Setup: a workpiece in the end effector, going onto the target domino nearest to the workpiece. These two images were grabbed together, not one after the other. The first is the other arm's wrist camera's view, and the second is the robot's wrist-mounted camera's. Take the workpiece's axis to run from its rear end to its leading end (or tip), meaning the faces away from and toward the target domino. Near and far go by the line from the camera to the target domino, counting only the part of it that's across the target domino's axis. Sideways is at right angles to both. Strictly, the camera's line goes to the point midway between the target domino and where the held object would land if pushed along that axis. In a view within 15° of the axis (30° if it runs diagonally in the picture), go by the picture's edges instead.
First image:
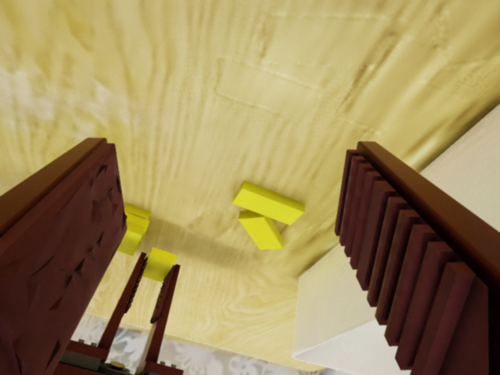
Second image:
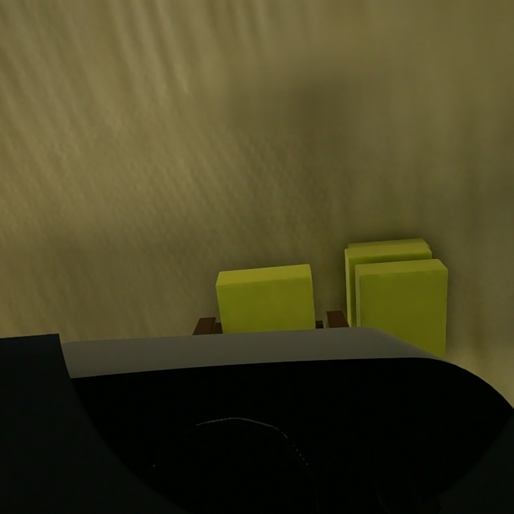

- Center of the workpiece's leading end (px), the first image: (159, 261)
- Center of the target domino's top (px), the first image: (125, 242)
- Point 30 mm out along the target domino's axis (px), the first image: (109, 277)
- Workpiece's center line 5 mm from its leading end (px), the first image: (157, 267)
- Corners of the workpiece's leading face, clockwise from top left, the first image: (152, 246), (177, 255), (164, 274), (142, 267)
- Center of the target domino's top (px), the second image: (403, 358)
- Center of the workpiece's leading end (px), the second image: (273, 355)
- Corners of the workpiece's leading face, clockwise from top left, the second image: (219, 271), (309, 263), (322, 429), (243, 434)
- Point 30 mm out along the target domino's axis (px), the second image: (441, 442)
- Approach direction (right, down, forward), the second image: [0.04, -0.33, 0.94]
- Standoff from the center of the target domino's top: 3.9 mm
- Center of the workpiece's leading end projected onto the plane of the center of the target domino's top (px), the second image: (274, 347)
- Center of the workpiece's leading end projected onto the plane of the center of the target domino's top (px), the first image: (160, 257)
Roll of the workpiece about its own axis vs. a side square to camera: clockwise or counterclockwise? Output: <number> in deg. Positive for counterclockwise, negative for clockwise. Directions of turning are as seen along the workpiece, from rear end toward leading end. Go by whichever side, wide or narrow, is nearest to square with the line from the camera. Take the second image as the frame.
+6
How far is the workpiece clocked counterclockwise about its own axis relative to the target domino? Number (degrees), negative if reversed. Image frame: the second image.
+1
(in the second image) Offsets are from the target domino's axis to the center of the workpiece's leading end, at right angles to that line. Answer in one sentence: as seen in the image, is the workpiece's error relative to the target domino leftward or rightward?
Its error is leftward.
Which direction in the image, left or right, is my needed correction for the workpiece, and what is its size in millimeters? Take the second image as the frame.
Right, 29.9 mm
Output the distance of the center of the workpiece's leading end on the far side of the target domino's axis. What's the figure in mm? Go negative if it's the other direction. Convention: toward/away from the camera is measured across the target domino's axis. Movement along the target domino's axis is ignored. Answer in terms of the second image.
-10.1
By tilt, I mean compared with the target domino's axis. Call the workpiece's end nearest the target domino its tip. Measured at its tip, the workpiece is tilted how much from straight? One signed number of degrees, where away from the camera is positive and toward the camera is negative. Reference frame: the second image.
-2°
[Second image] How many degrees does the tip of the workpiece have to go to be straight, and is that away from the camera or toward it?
2°, away from the camera
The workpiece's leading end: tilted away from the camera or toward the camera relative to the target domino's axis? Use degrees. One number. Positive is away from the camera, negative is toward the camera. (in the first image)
+2
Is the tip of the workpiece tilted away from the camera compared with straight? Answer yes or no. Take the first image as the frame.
yes
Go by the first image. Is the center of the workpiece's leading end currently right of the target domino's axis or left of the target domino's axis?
Right
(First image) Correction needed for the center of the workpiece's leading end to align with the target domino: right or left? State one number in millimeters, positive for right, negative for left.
-30.9
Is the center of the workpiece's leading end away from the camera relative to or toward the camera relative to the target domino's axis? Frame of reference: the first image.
Away
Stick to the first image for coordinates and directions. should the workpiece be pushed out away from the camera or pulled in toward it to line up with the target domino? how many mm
pulled in toward the camera, 6.4 mm
